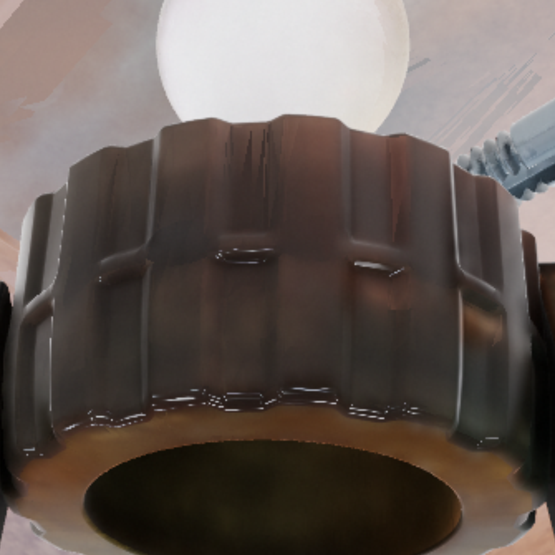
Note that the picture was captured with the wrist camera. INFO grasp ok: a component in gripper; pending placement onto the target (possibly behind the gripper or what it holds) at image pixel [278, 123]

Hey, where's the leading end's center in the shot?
(275, 263)
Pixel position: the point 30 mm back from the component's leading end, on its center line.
(271, 502)
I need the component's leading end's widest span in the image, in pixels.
515 px
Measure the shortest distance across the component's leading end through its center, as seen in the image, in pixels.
270 px
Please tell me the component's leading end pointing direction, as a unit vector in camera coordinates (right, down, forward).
[0.03, -0.83, 0.55]
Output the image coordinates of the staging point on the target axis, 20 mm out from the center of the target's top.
(273, 225)
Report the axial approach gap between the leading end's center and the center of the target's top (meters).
0.0270 m
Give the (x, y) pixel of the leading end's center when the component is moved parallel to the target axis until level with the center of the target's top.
(283, 122)
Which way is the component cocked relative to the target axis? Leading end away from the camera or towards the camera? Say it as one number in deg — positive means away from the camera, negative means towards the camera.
-14
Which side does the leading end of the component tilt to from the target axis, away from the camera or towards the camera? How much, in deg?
towards, 14°
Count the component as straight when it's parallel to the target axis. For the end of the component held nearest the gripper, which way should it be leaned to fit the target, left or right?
left
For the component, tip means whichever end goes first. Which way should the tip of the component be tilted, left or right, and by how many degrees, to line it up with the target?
Right, 2 degrees
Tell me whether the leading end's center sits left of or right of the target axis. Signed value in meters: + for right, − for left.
0.0006
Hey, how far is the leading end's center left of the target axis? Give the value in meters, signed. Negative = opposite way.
-0.0006
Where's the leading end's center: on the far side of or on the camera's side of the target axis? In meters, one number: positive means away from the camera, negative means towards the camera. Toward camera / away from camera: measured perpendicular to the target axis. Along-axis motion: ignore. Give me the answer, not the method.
-0.0003
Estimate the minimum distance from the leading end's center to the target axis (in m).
0.0007 m
